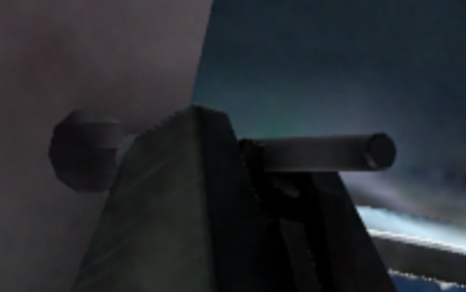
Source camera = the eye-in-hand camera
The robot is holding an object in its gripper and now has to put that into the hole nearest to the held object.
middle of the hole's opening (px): x=89, y=151
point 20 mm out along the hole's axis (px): x=199, y=152
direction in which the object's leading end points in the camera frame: [-0.46, 0.11, 0.88]
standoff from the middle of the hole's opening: 0.11 cm
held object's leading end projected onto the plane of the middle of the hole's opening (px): x=130, y=157

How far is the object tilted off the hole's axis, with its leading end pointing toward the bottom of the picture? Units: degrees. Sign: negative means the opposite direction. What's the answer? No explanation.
1

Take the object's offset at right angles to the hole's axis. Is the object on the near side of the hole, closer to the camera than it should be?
No

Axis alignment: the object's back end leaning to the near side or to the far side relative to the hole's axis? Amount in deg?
0°
